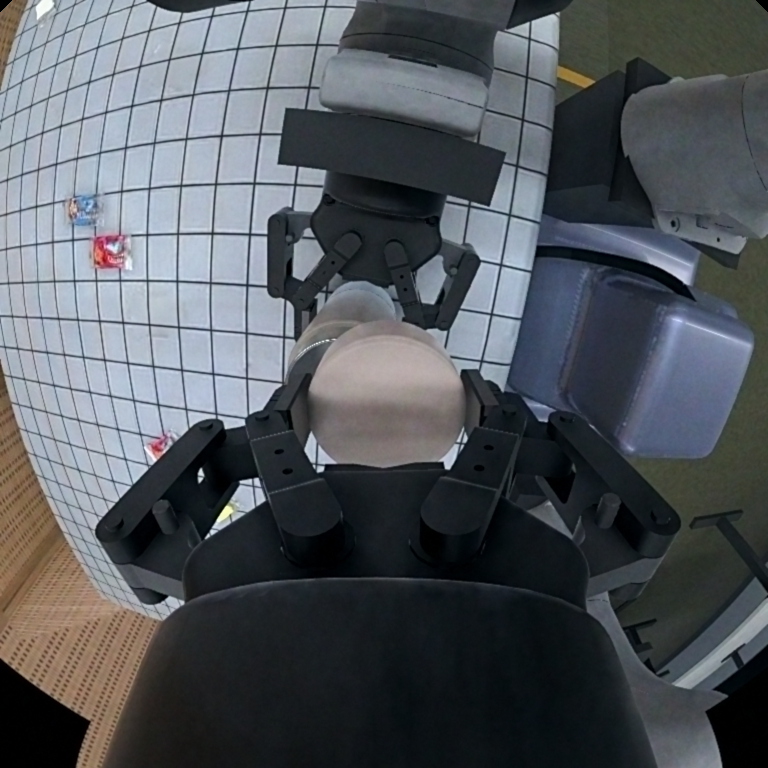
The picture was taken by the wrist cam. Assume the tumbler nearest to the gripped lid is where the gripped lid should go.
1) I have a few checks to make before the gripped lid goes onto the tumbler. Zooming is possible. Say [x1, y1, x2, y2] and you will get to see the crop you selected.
[170, 190, 560, 580]
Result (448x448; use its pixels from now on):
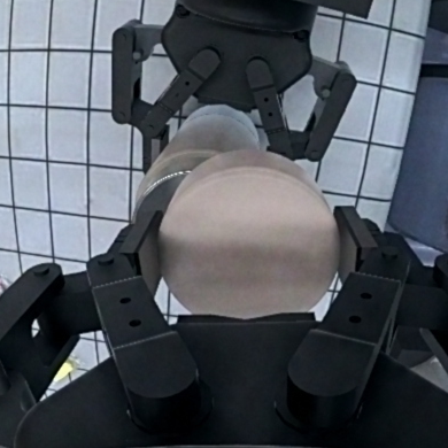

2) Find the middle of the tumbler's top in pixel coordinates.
(196, 234)

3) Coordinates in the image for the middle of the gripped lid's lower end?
(248, 228)

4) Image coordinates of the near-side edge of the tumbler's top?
(202, 169)

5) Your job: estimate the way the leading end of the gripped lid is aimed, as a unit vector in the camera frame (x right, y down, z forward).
[0.00, -0.40, 0.92]

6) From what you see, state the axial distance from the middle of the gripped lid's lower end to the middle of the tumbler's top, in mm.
10 mm

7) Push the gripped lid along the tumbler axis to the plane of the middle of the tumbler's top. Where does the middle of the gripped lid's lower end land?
(248, 218)

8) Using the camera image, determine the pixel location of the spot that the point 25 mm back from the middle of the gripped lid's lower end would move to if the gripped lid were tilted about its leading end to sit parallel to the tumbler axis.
(249, 259)

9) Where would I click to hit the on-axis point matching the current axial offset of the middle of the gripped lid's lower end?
(193, 244)

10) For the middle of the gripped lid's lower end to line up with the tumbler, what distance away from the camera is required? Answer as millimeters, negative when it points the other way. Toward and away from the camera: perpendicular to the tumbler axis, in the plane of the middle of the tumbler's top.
10

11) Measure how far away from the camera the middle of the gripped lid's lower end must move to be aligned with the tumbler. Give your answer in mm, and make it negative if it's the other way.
10

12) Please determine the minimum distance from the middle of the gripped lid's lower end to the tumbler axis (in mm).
23 mm
